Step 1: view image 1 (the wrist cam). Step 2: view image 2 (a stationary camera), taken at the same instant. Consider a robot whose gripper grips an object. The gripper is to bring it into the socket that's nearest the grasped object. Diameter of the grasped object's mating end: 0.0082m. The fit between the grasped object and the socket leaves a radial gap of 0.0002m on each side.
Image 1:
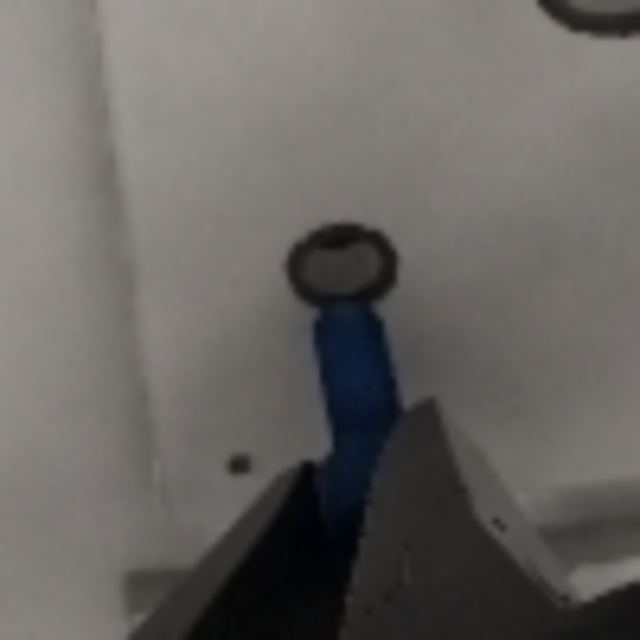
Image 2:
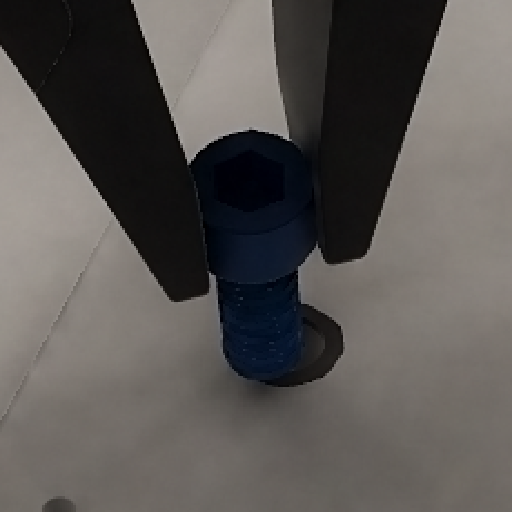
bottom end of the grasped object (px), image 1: (347, 325)
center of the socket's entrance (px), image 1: (342, 268)
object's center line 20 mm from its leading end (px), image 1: (376, 463)
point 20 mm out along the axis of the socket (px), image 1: (362, 377)
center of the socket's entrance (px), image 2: (282, 342)
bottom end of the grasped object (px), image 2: (264, 350)
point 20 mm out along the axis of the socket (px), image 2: (278, 198)
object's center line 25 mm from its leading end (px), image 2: (251, 204)
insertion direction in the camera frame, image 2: [0.02, 0.75, 0.66]
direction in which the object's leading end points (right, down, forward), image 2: [0.05, 0.60, 0.80]
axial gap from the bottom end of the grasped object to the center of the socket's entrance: 3.7 mm
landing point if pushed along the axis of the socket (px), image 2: (265, 376)
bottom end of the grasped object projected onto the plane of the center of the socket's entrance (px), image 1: (343, 305)

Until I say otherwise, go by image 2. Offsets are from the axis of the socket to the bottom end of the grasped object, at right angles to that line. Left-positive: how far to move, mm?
-1.9 mm

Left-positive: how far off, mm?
1.9 mm

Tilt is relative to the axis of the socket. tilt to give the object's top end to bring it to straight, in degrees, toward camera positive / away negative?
-12°

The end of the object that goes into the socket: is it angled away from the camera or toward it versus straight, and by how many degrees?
Away from the camera, 12°

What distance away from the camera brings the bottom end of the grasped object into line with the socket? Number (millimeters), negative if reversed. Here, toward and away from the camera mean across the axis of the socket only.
5.0

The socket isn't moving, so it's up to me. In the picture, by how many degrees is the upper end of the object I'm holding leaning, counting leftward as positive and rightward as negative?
2°

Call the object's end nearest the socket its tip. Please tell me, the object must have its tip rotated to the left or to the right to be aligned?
To the left.
